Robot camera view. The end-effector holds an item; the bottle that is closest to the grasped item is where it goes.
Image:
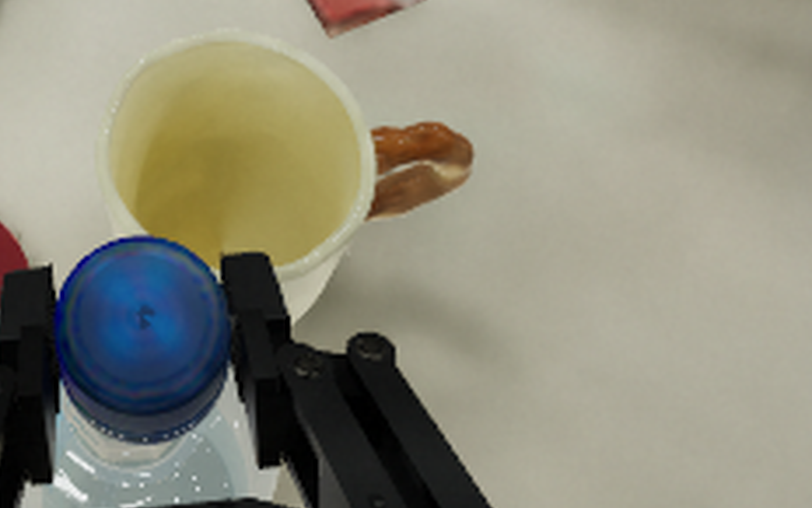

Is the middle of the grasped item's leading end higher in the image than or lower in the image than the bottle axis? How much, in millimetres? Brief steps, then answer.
Leading end at (143, 352), bottle at (126, 375)
Gap along the axis ≈ 5.9 mm
Pushed straight on, it lands at (143, 360)
Its miss has a component of 14.1 px toward the top of the picture
Scale that way ≈ 5.7 px/mm
Offset = 14.1 / 5.7 = 2.5 mm
So: 2.5 mm higher
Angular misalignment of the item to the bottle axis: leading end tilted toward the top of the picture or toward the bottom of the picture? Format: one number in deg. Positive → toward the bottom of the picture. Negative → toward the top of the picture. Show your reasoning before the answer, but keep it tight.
Leading end at (143, 352)
10 mm back along its center line: (142, 331)
If it were straight, that would be at (141, 338)
The difference has a component of 6.5 px toward the top of the picture
At about 5.97 px/mm, that's 6.5 / 5.97 = 1.1 mm
Its top leans asin(1.1 / 10) = 6° that way, so its leading end points toward the bottom of the picture
So: 6
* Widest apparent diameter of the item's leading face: 176 px
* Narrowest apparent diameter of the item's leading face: 169 px
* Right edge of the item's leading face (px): (228, 352)
